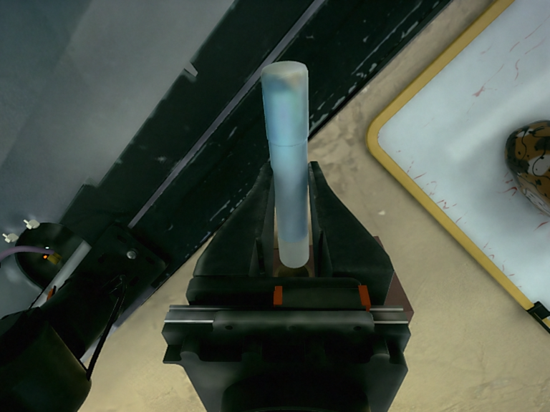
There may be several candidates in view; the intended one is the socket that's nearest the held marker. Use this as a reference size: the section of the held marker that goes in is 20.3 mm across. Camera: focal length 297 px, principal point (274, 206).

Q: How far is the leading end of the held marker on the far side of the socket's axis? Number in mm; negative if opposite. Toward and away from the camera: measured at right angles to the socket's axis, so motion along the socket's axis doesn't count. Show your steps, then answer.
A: Leading end at (294, 257), socket at (293, 275)
Gap along the axis ≈ 18.7 mm
Pushed straight in, it lands at (295, 273)
Its miss has a component of 2.5 px farther from the camera
Scale that way ≈ 1.13 px/mm
Offset = 2.5 / 1.13 = 2.2 mm
Answer: +2.2

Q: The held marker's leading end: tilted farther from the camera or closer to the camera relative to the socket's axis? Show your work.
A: If it were straight, the held marker would be seen about 38° from end-on
It's seen about 41° from end-on
Its back end leans 41 - 38 = 3° farther from the camera, so its leading end points closer to the camera
Answer: Closer

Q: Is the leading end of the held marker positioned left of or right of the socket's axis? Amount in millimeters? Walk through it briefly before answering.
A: Leading end at (294, 257), socket at (293, 275)
Gap along the axis ≈ 18.7 mm
Pushed straight in, it lands at (295, 273)
Its miss has a component of 2.8 px right
Scale that way ≈ 1.34 px/mm
Offset = 2.8 / 1.34 = 2.1 mm
Answer: 2.1 mm right

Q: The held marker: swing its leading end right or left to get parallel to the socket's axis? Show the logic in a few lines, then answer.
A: Leading end at (294, 257)
50 mm back along its center line: (291, 202)
If it were straight, that would be at (289, 205)
The difference has a component of 2.3 px right
At about 1.68 px/mm, that's 2.3 / 1.68 = 1.4 mm
Its back end leans asin(1.4 / 50) = 2° that way, so its leading end points left
Answer: Right
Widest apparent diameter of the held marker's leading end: 28 px
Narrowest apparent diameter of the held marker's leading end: 22 px
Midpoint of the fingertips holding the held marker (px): (290, 182)
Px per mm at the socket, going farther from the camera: 1.1
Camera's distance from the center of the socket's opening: 22.7 cm
